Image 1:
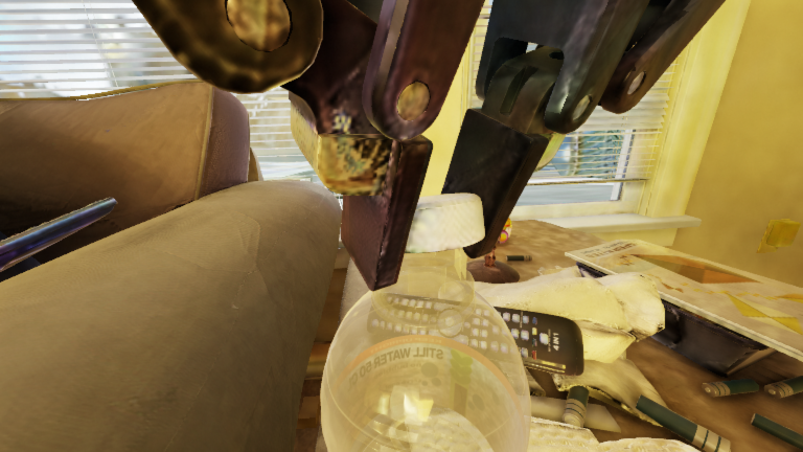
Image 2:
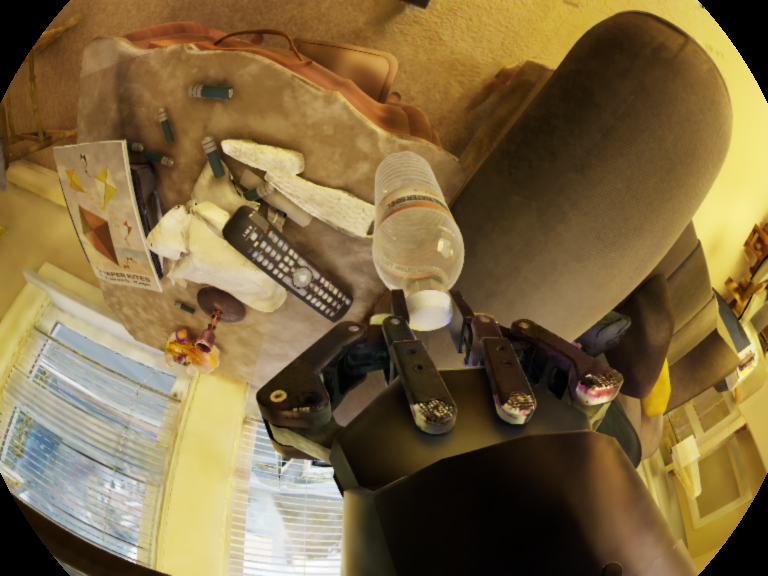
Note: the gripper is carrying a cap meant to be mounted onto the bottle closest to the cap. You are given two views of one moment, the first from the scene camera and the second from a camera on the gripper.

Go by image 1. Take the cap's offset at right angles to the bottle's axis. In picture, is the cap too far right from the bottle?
Yes
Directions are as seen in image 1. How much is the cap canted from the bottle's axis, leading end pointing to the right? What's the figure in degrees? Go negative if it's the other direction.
6
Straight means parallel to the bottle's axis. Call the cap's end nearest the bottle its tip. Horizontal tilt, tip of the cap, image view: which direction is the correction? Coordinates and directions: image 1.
Left
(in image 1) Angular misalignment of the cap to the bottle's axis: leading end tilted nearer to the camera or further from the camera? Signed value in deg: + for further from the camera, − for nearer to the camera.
-8
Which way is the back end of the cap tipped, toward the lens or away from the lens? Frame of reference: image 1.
Away from the lens
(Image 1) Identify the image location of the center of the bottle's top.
[423, 250]
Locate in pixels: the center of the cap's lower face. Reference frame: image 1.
[429, 239]
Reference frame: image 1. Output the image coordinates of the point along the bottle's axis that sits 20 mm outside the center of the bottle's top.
[424, 178]
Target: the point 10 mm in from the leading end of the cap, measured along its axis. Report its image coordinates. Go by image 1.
[425, 202]
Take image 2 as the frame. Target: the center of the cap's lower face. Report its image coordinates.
[426, 303]
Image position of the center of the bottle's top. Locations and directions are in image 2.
[427, 300]
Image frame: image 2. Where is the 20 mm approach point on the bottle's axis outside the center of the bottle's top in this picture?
[431, 327]
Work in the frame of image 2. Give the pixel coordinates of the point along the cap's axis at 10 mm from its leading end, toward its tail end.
[428, 319]
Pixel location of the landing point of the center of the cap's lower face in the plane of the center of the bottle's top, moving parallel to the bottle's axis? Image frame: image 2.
[425, 299]
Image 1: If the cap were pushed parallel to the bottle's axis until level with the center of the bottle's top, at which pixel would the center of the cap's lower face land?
[429, 251]
